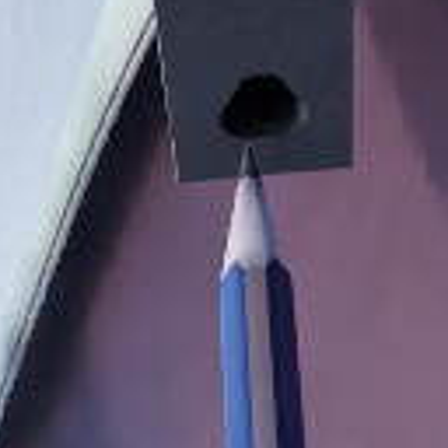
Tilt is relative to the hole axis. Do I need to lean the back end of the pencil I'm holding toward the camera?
No.
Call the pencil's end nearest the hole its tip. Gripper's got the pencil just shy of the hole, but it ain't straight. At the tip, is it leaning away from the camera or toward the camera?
Away
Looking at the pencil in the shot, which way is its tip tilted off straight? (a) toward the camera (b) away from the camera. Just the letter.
b
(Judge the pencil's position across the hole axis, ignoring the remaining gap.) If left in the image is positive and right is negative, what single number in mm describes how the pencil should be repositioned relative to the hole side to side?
-2 mm
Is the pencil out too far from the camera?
Yes
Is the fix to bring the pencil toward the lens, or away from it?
Toward the lens, 2 mm.
